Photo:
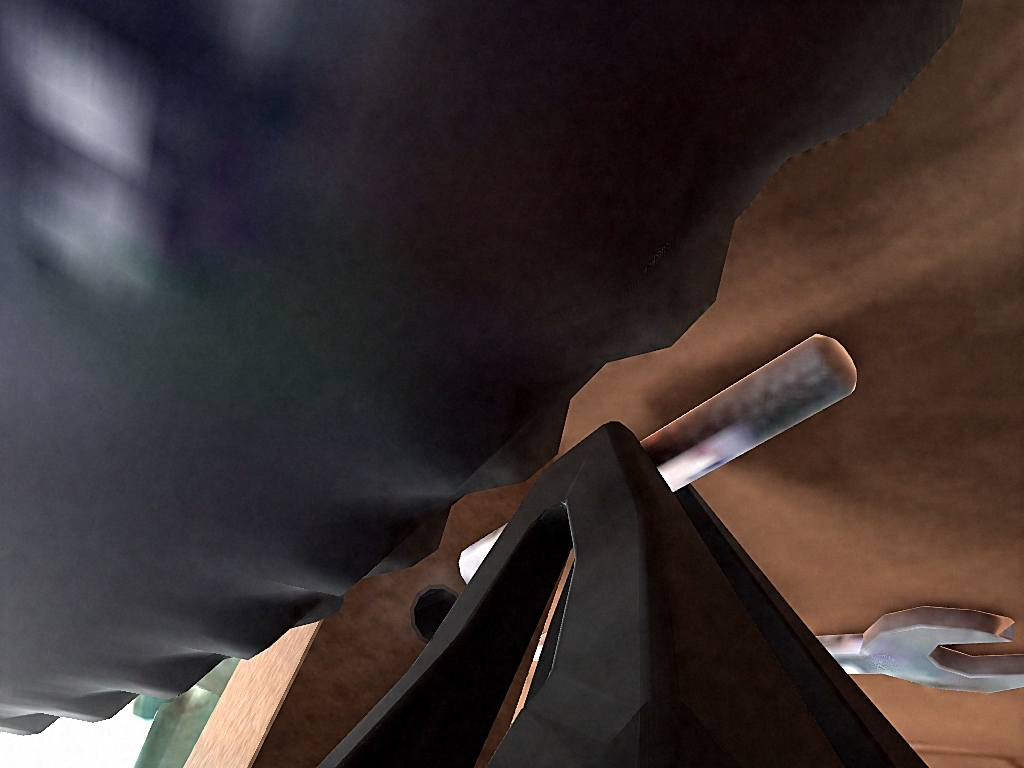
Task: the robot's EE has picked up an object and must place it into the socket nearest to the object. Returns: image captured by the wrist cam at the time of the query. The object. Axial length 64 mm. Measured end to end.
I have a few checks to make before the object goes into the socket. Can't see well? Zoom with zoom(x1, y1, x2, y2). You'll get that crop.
zoom(370, 500, 560, 690)
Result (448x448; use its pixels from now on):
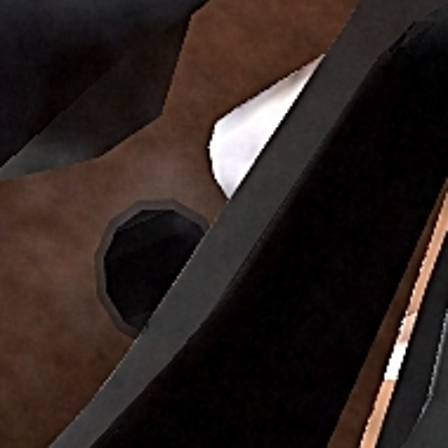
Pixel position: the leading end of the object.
(247, 170)
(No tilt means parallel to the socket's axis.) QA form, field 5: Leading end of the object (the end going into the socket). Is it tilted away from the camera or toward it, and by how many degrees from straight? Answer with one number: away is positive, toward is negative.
-14°
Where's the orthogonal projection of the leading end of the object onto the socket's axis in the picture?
(201, 258)
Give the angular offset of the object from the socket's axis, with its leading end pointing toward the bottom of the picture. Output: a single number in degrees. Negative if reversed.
5
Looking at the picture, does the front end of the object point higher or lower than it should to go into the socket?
lower
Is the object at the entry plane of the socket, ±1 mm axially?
No
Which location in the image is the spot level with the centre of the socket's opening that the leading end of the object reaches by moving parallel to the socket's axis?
(208, 187)
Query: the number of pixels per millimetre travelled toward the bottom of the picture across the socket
16.1
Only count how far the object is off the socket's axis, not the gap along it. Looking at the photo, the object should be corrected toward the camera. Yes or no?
Yes
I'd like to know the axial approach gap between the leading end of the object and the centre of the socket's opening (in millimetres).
5.5 mm
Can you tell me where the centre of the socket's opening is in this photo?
(162, 272)
